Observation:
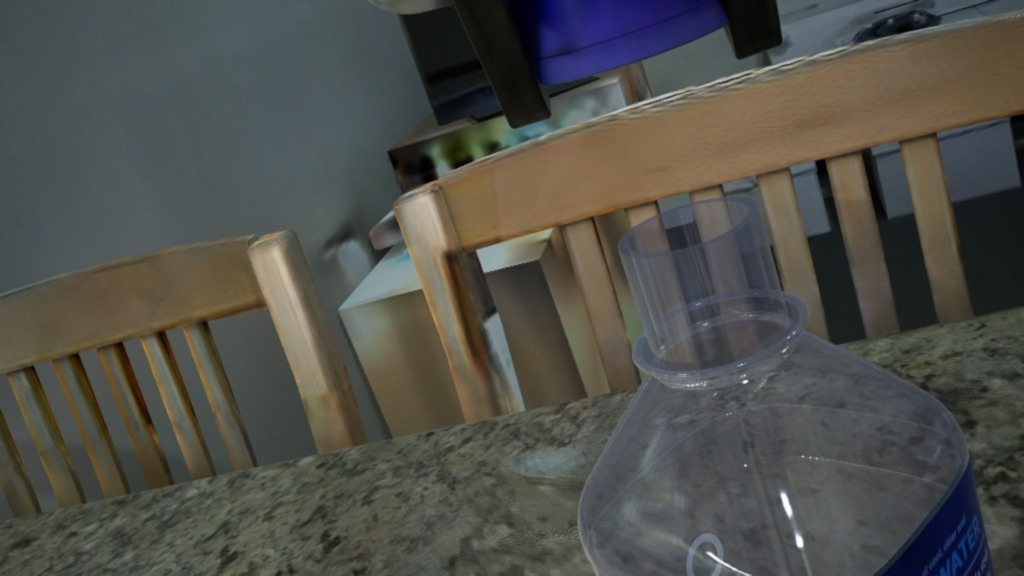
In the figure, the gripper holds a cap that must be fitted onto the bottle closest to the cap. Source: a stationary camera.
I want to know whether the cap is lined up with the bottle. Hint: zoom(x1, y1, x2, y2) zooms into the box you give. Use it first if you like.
zoom(430, 0, 930, 500)
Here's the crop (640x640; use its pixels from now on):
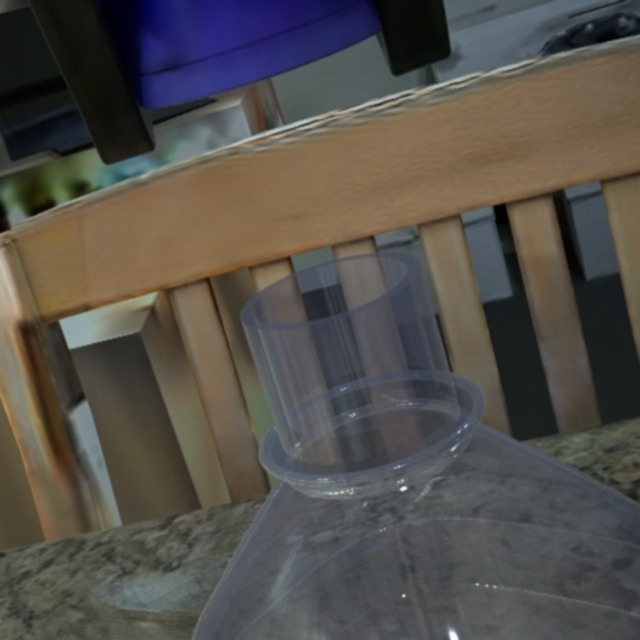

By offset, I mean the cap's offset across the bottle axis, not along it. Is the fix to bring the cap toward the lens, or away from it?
Away from the lens, 9.4 mm.

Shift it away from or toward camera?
Away

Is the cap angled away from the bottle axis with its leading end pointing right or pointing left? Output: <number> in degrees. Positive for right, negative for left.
0

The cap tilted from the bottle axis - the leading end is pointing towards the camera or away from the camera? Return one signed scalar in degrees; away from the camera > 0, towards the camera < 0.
-2

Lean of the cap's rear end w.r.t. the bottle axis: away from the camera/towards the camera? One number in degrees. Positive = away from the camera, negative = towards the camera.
2

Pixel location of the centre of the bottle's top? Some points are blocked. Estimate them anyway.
(328, 289)

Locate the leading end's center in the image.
(261, 65)

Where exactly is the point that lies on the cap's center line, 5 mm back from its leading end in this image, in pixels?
(249, 25)

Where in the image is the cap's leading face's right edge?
(388, 22)

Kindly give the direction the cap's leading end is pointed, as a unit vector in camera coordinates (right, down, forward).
[0.32, 0.90, 0.28]

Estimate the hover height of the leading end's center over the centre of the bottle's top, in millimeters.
33.0

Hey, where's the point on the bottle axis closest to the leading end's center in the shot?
(258, 55)

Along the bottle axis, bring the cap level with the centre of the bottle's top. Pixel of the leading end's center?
(335, 311)

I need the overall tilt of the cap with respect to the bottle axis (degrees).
2
